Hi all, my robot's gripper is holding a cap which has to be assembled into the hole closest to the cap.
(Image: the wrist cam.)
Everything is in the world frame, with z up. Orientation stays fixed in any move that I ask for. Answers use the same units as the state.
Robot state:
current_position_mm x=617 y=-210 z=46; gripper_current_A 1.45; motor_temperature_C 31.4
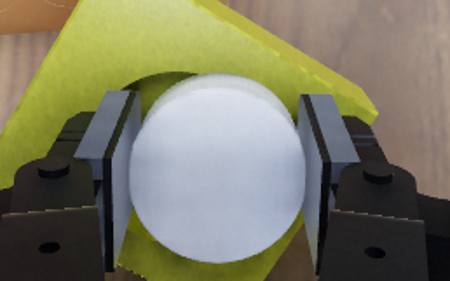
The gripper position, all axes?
x=617 y=-210 z=46

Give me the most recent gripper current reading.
1.45 A
